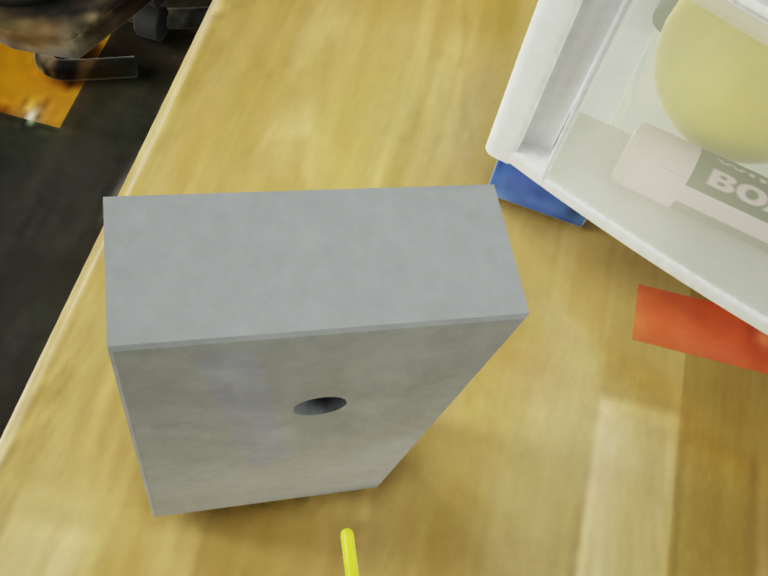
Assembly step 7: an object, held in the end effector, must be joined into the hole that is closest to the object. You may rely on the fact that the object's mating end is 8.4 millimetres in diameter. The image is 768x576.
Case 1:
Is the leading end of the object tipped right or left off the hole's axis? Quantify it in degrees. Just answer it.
1 degree right
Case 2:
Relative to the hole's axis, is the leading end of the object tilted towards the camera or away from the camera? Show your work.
If it were straight, the object would be seen about 82° from end-on
It's seen about 88° from end-on
Its back end leans 88 - 82 = 6° away from the camera, so its leading end points towards the camera
So: towards
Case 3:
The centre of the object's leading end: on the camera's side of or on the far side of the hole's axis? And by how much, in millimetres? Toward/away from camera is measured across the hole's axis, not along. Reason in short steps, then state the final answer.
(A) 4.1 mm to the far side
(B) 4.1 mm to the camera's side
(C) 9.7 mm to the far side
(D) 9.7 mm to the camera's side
Leading end at (346, 528), hole at (319, 406)
Gap along the axis ≈ 22.8 mm
Pushed straight in, it lands at (328, 411)
Its miss has a component of 6.1 px away from the camera
Scale that way ≈ 1.48 px/mm
Offset = 6.1 / 1.48 = 4.1 mm
So: A
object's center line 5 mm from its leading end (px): (349, 556)
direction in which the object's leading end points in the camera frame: [-0.15, -0.94, 0.31]
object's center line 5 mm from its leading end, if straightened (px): (350, 555)
